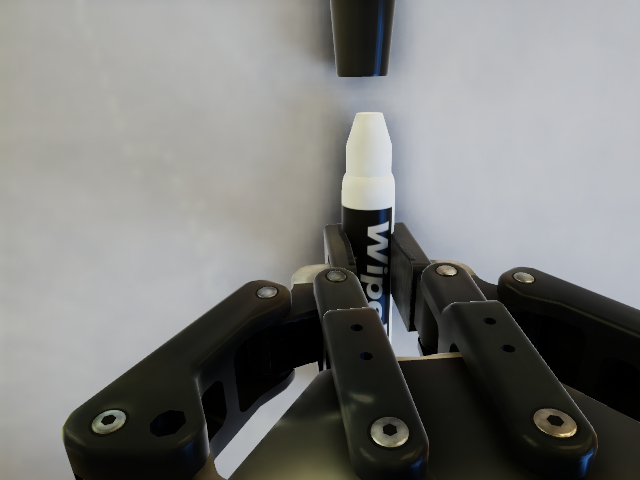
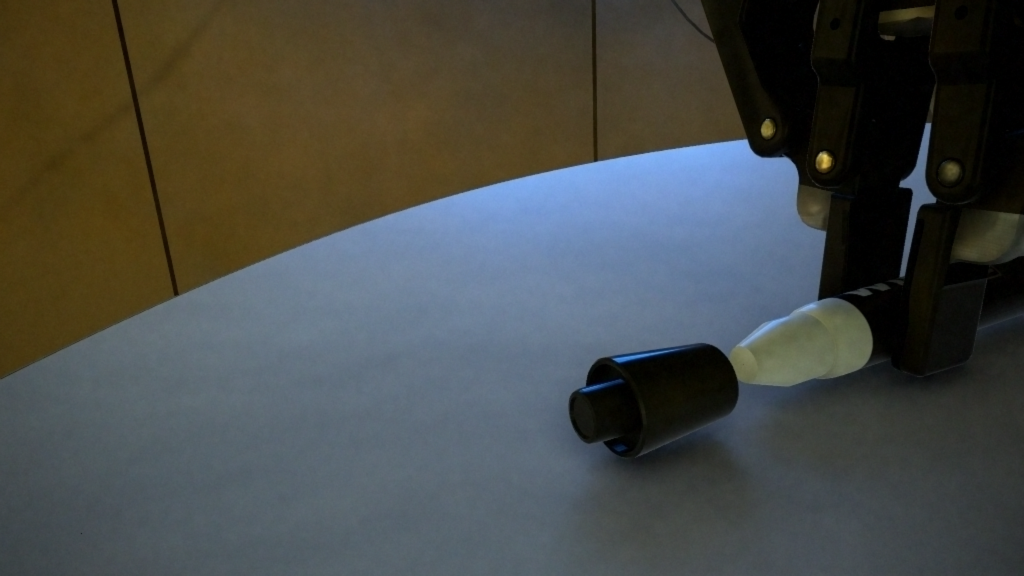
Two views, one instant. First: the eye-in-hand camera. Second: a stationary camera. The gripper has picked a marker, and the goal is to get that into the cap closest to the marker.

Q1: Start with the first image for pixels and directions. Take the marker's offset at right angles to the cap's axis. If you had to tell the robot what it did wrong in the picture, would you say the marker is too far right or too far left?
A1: I'd say it's too far right.

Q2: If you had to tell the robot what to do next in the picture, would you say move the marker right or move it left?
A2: I'd say move it left.

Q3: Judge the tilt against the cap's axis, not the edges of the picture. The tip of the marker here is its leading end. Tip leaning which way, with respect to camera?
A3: Away from the camera.

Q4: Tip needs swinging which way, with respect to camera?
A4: Toward the camera.

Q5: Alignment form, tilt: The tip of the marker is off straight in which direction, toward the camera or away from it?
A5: The tip is off straight by 2° away from the camera.
